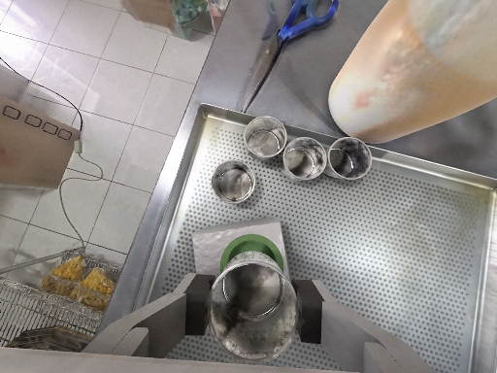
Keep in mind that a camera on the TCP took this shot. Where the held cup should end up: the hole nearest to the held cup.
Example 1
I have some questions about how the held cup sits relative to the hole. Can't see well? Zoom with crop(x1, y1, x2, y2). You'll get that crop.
crop(180, 180, 320, 320)
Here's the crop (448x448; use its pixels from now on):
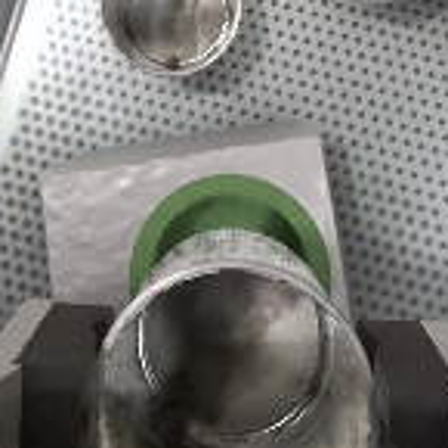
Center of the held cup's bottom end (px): (231, 331)
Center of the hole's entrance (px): (230, 278)
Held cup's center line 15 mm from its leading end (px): (232, 380)
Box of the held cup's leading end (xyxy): [133, 227, 330, 442]
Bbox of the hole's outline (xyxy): [149, 194, 310, 365]
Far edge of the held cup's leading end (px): (236, 443)
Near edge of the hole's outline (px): (225, 194)
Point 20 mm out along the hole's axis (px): (232, 320)
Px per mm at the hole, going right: 3.9
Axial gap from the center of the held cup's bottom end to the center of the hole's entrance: 28.7 mm
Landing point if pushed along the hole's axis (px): (228, 268)
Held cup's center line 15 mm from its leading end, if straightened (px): (233, 384)

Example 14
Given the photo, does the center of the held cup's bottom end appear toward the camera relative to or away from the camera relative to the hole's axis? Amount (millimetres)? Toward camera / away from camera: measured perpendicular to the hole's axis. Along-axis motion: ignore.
Toward, 2.4 mm

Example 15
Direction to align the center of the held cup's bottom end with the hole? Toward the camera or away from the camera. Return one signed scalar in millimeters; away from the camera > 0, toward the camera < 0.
2.4

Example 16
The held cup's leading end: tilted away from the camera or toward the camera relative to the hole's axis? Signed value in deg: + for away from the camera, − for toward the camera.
2
